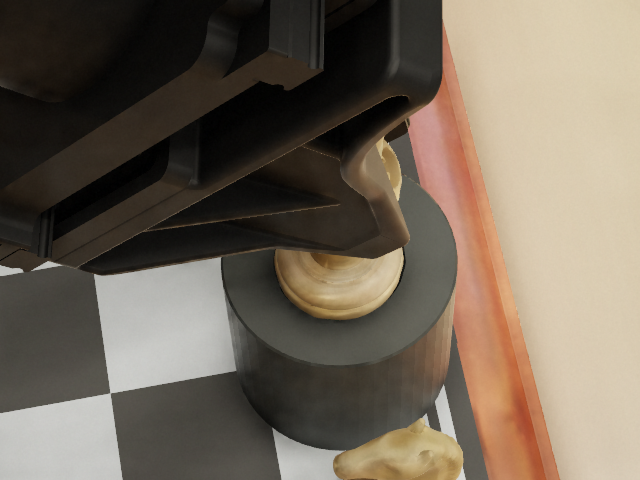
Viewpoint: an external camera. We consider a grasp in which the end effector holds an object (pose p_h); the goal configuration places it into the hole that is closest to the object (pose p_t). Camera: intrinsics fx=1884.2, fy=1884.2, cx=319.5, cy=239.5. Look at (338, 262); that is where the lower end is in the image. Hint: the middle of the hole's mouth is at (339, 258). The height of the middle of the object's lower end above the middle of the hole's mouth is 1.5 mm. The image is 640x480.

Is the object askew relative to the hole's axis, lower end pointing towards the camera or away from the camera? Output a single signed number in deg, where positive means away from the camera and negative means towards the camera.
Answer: 4.9
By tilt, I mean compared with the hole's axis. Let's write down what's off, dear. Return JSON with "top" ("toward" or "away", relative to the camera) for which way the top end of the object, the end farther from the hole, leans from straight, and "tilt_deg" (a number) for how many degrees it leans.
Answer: {"top": "toward", "tilt_deg": 4.9}
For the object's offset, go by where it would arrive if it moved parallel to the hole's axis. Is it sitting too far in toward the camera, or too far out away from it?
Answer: Too far in toward the camera
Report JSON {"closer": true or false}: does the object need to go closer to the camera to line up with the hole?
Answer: {"closer": false}
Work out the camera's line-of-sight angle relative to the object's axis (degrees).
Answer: 22.2 deg
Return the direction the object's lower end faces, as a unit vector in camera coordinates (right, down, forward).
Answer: [0.00, 0.39, 0.92]
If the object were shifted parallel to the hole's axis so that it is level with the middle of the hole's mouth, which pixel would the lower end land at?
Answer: (338, 264)
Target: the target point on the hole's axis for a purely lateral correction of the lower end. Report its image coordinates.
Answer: (339, 255)
